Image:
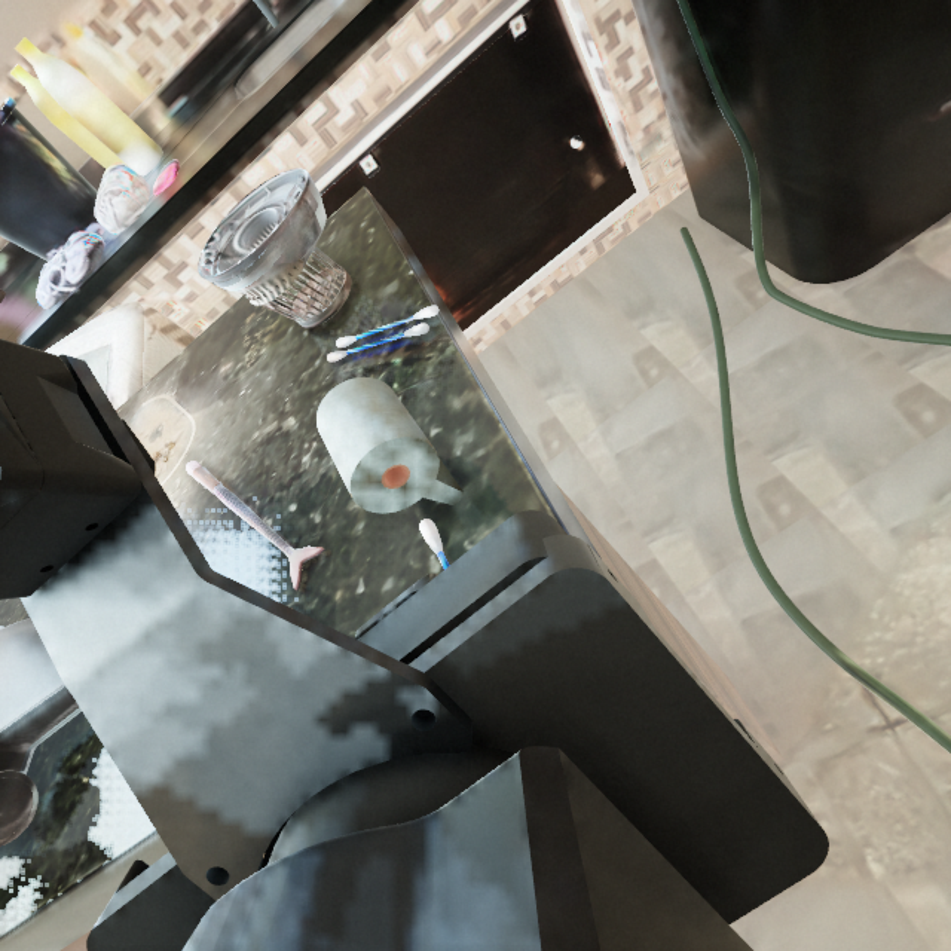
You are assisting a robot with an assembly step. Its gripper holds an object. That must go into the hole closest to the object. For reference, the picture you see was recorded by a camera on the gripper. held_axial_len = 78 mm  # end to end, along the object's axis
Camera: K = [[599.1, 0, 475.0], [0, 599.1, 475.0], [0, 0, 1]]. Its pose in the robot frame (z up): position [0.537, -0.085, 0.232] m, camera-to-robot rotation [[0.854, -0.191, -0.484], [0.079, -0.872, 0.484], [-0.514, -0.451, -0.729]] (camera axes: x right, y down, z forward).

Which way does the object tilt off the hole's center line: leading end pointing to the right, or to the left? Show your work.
Leading end at (424, 521)
20 mm back along its center line: (443, 560)
If it were straight, that would be at (446, 558)
The difference has a component of 4.1 px to the left
At about 2.94 px/mm, that's 4.1 / 2.94 = 1.4 mm
Its back end leans asin(1.4 / 20) = 4° that way, so its leading end points to the right
Final answer: right
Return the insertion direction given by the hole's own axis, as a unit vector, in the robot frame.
[-0.59, 0.80, 0.00]
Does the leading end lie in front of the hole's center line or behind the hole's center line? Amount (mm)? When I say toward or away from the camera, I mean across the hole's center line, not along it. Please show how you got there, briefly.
Leading end at (424, 521), hole at (395, 476)
Gap along the axis ≈ 29.7 mm
Pushed straight in, it lands at (395, 473)
Its miss has a component of 3.1 px toward the viewer
Scale that way ≈ 1.83 px/mm
Offset = 3.1 / 1.83 = 1.7 mm
Final answer: 1.7 mm in front
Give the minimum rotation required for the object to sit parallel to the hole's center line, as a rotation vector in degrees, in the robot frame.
[0, 0, 4]
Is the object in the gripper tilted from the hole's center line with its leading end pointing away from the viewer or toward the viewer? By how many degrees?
1 degree toward
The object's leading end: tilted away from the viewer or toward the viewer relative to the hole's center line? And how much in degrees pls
1 degree toward
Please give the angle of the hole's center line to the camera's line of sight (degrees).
43
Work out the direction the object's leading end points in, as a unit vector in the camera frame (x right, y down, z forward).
[-0.39, -0.63, 0.67]
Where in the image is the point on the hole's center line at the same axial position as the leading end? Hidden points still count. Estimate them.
(424, 524)
